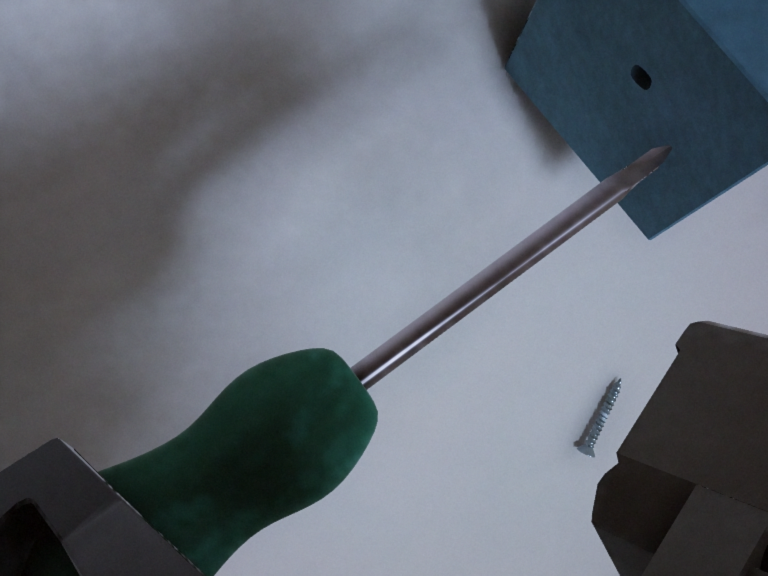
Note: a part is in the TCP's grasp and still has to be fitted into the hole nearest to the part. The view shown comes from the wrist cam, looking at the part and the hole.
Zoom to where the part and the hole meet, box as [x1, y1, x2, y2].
[448, 0, 768, 320]
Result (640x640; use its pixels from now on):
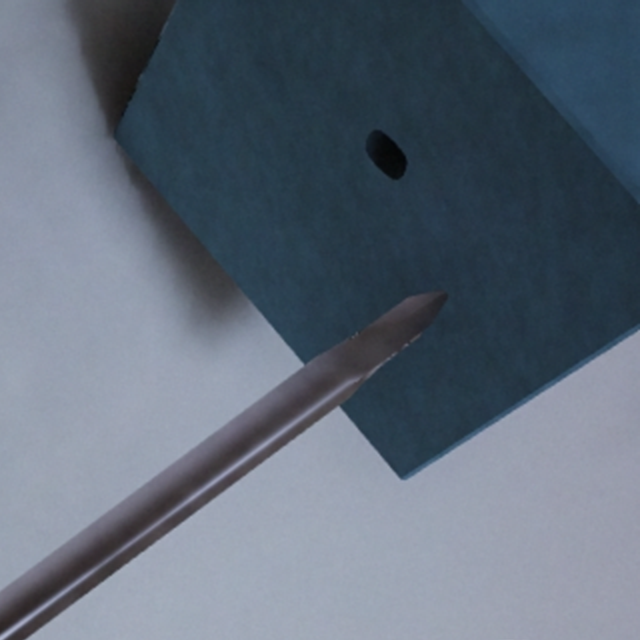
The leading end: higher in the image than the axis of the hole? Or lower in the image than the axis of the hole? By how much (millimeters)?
14 mm lower
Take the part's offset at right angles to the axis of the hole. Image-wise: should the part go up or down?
Up
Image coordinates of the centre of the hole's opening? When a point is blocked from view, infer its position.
(386, 154)
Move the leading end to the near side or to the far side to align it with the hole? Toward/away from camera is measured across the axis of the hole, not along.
Far side
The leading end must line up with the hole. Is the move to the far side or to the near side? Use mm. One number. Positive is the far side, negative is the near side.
10
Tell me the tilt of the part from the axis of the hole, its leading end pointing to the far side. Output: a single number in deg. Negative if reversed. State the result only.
-2
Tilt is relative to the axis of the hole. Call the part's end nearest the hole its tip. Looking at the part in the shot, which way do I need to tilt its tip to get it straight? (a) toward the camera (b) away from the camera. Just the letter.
b
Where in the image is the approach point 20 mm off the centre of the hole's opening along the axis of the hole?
(241, 265)
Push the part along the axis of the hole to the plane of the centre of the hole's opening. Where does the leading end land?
(521, 233)
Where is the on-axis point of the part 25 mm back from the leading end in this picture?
(243, 443)
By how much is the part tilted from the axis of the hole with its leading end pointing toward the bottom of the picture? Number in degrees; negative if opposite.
1
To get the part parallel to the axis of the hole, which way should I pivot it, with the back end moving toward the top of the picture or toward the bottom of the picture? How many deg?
1° down
